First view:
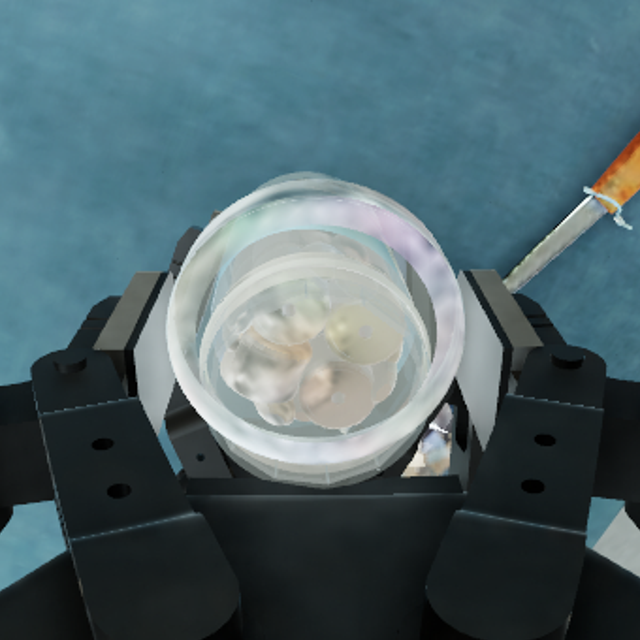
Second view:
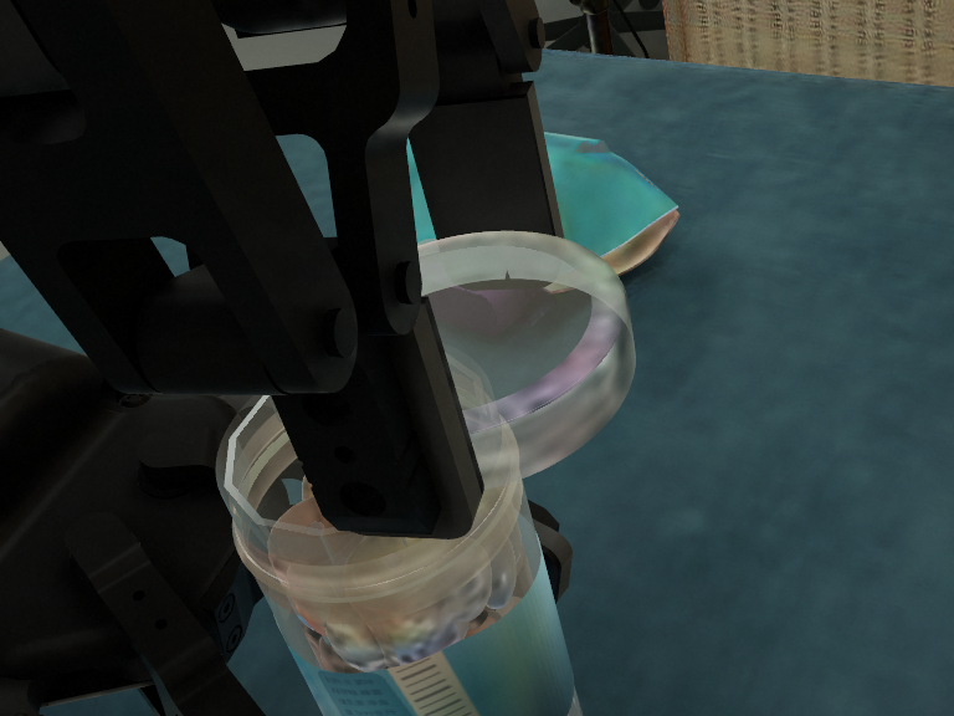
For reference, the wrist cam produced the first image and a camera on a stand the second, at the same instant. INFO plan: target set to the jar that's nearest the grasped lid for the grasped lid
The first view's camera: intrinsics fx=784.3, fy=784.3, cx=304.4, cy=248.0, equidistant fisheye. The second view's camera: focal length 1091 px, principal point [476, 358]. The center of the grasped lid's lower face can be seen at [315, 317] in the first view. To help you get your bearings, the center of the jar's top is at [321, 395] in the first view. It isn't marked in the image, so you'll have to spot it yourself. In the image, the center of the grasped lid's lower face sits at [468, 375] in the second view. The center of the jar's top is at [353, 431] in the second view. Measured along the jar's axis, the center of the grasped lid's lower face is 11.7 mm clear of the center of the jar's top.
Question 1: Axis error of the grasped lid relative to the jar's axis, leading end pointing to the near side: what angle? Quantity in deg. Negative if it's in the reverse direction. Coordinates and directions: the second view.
0
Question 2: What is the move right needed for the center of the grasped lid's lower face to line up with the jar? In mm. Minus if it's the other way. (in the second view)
-21.9
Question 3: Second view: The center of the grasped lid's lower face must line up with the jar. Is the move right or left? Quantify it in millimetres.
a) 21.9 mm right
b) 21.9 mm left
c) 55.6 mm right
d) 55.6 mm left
b
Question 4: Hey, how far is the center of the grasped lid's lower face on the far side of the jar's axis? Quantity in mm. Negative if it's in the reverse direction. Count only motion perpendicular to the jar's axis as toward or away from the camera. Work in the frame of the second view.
-10.5
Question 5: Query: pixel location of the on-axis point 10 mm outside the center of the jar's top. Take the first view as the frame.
[322, 419]
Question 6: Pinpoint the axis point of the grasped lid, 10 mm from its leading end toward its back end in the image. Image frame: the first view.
[317, 339]
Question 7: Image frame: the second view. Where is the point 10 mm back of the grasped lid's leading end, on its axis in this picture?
[455, 327]
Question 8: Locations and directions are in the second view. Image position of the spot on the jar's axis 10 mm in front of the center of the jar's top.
[336, 389]
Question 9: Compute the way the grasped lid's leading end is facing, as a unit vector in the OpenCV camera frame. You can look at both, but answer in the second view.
[0.21, 0.78, 0.59]
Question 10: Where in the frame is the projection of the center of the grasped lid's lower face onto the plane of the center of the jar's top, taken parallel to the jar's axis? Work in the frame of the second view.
[483, 426]
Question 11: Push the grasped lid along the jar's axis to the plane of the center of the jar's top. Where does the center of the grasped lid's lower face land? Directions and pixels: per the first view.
[314, 294]
